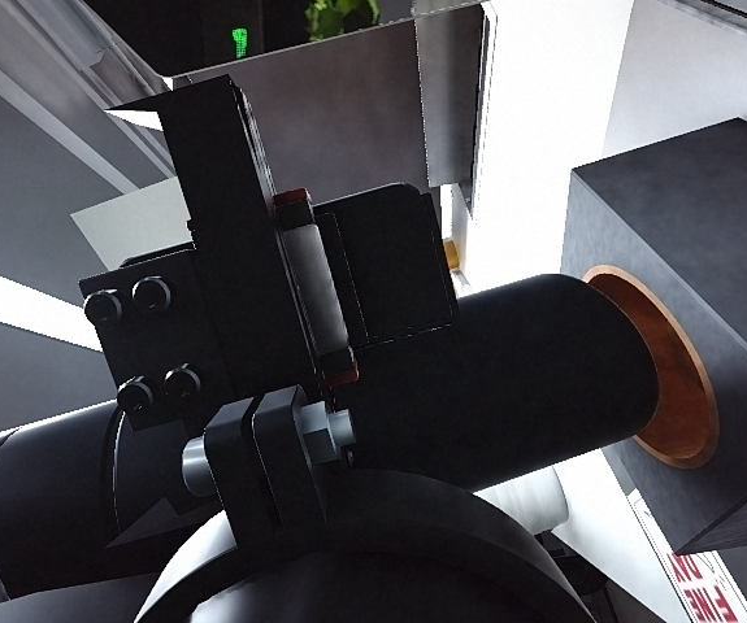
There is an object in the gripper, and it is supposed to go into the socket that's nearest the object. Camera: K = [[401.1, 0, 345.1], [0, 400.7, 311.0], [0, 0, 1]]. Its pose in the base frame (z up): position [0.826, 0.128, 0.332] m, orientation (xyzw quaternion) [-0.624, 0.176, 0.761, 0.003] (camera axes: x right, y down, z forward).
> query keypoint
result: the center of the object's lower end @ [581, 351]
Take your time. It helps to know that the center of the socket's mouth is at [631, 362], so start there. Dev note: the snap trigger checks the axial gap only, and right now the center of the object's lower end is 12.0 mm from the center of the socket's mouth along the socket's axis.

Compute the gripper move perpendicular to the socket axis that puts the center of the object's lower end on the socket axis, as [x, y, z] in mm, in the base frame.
[5.6, -7.8, 0.0]

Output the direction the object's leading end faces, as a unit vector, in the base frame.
[-0.26, 0.09, -0.96]

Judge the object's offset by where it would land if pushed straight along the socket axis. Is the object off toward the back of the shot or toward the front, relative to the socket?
Toward the back

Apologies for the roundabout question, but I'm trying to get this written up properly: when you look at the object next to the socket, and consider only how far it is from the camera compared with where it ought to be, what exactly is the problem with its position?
It's too far from the camera

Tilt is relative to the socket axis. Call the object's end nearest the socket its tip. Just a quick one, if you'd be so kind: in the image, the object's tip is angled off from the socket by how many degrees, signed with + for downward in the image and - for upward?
-5°

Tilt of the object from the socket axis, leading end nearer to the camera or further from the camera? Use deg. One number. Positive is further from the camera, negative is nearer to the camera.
+15

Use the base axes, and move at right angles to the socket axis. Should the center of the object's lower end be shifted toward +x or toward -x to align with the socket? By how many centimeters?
+x, 0.56 cm

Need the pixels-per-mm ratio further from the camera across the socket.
1.4

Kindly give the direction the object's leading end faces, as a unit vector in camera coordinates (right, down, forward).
[0.95, -0.28, 0.12]

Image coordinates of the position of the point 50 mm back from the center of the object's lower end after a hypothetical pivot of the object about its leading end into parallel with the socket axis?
[448, 383]

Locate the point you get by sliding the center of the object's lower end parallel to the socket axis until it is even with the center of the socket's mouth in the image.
[615, 343]

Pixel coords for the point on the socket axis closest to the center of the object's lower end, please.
[595, 370]
